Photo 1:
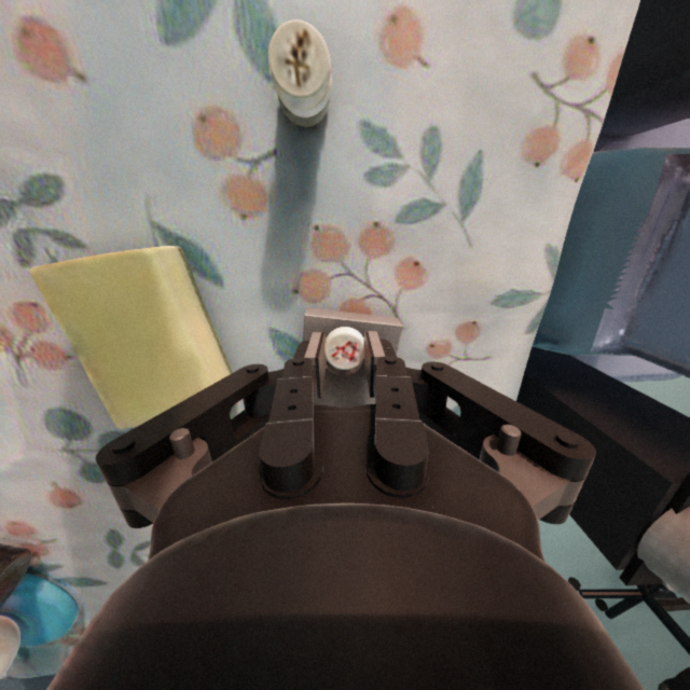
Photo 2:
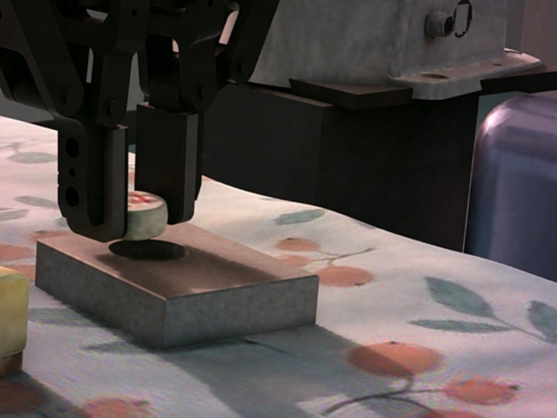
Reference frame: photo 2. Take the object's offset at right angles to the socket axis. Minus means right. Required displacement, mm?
-7 mm
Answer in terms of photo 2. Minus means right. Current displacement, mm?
7 mm
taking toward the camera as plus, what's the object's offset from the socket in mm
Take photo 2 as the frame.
-8 mm
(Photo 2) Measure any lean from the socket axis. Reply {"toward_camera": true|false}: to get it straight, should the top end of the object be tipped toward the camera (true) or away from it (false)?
{"toward_camera": false}
